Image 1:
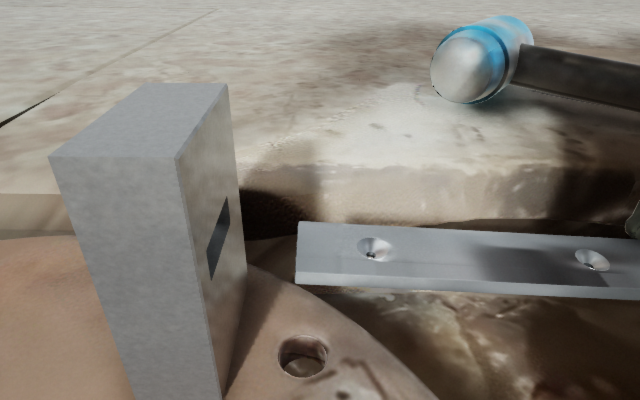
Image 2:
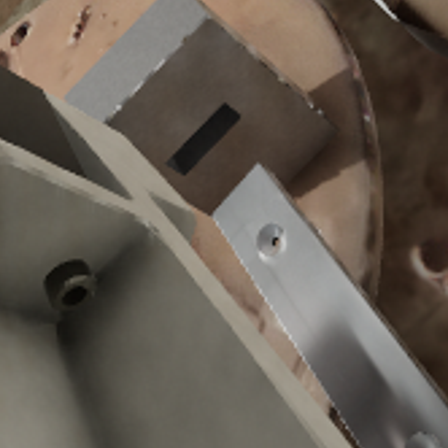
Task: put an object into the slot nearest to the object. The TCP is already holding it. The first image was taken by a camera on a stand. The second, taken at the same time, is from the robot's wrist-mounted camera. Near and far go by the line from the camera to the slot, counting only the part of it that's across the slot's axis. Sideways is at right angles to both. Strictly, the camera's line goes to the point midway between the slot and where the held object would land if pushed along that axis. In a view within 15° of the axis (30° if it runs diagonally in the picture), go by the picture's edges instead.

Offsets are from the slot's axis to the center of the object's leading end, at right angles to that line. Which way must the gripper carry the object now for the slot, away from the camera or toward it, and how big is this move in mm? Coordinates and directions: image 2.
Toward the camera, 5 mm.

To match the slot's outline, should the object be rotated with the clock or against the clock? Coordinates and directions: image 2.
with

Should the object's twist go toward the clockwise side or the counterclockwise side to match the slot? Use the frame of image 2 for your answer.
clockwise

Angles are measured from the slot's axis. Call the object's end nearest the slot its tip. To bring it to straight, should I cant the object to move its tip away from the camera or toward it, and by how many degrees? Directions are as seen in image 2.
Tip away from the camera, 3°
